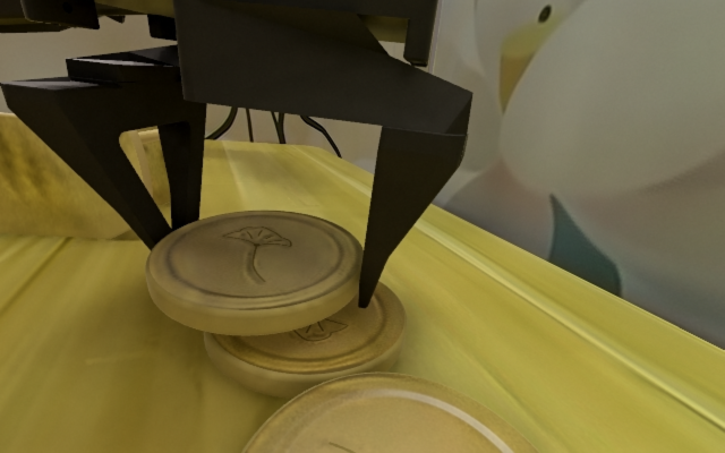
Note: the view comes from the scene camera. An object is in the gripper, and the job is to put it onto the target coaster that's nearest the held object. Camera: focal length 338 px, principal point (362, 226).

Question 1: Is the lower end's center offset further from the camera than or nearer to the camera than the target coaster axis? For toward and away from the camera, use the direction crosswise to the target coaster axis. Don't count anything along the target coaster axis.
further
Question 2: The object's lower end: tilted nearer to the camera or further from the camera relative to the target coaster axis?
further
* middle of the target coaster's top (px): (310, 303)
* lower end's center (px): (264, 267)
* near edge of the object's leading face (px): (253, 337)
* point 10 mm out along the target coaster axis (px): (312, 282)
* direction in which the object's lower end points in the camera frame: [-0.10, 0.91, 0.41]
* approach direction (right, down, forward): [-0.11, 0.94, 0.33]
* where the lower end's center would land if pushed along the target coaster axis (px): (264, 295)
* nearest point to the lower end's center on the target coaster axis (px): (312, 275)
